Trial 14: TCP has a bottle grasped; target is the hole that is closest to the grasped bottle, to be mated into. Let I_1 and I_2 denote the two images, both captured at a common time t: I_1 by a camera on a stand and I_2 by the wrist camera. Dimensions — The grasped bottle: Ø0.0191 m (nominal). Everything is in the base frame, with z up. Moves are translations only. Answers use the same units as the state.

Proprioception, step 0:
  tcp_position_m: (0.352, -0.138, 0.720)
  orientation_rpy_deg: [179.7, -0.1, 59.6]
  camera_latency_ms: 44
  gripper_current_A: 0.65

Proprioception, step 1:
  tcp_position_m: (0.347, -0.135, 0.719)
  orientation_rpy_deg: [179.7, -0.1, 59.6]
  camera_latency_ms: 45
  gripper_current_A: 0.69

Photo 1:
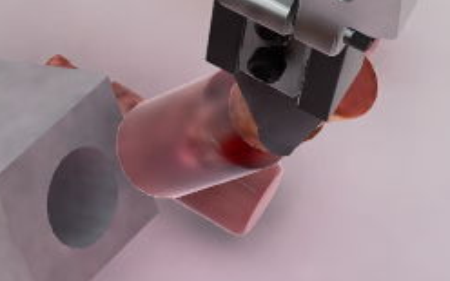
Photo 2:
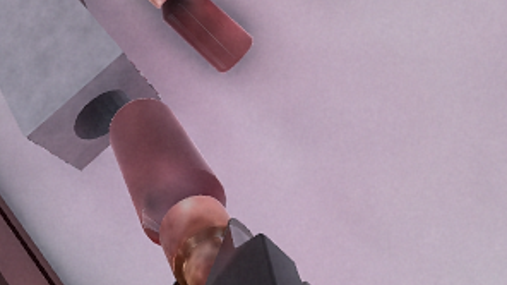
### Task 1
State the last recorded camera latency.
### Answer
45 ms

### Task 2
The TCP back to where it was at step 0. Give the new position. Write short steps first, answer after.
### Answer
Now at (0.347, -0.135, 0.719)
Move by (0.005, -0.003, 0.001)
x: 0.347 + 0.005 = 0.352
y: -0.135 - 0.003 = -0.138
z: 0.719 + 0.001 = 0.720
=> (0.352, -0.138, 0.720)
